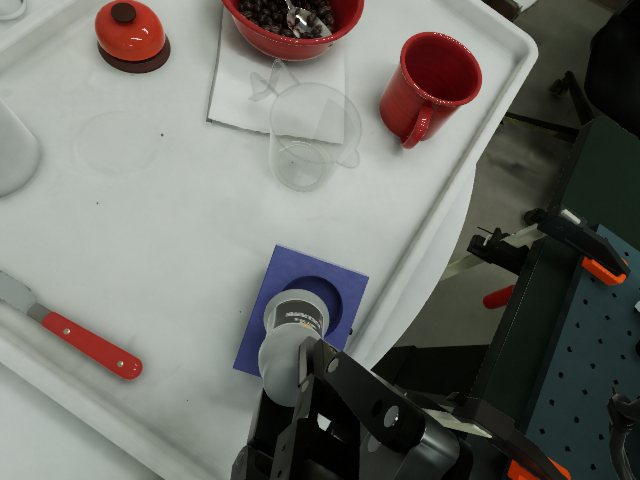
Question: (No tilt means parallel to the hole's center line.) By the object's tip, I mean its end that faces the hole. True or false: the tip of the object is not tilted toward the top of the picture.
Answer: False
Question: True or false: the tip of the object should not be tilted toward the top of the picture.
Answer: True
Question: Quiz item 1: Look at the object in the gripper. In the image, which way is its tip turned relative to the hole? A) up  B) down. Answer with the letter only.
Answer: A
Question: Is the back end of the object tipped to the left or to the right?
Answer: left
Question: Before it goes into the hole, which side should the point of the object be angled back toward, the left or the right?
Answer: It should be angled back toward the left.
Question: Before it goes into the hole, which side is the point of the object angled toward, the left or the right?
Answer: It's angled toward the right.
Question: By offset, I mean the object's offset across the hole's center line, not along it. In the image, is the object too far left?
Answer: Yes
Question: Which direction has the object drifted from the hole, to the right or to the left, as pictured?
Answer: It has drifted to the left.
